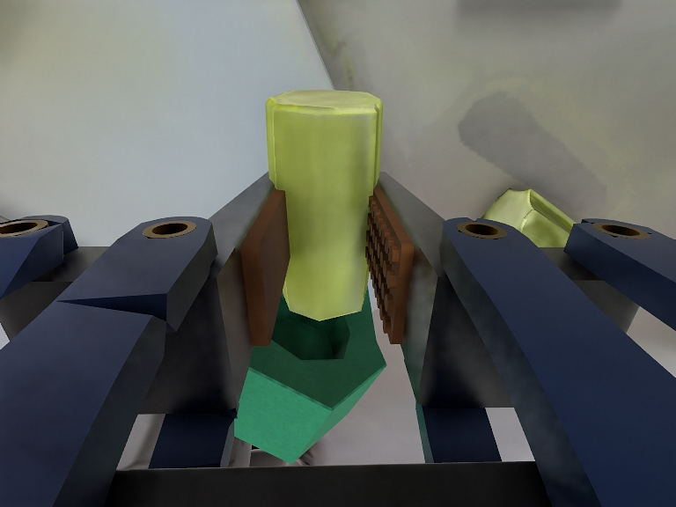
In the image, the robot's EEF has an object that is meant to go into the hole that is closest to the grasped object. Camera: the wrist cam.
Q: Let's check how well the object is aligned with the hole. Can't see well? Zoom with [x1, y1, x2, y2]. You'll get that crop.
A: [180, 0, 580, 400]
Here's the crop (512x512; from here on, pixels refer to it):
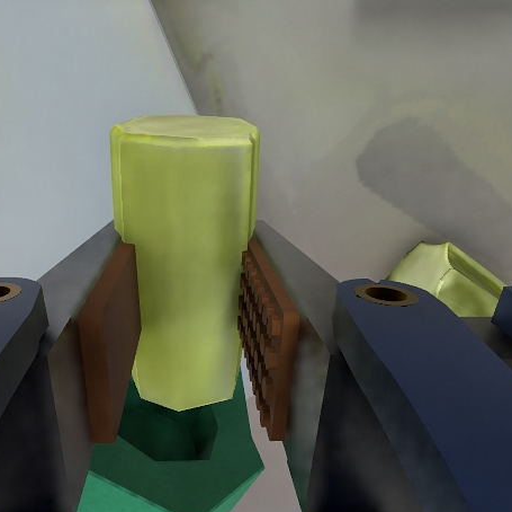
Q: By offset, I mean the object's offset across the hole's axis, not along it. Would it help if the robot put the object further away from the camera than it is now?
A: No
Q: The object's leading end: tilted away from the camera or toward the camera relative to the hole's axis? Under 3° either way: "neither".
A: Away
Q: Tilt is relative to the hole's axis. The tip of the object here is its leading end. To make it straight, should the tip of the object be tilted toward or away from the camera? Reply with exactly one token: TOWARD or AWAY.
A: TOWARD
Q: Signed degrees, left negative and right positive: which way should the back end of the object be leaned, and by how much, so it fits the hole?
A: +21°
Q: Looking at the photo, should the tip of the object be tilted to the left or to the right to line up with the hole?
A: To the left.
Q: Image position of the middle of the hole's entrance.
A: (166, 415)
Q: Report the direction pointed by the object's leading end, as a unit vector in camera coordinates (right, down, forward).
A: [-0.03, 0.82, 0.57]
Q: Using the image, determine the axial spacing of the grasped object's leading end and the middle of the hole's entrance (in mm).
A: 14.0 mm
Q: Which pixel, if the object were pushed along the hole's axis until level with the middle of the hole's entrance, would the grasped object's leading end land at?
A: (168, 408)
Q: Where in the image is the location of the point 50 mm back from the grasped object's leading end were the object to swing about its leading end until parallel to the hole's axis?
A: (276, 212)
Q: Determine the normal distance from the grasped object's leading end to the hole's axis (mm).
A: 3.1 mm
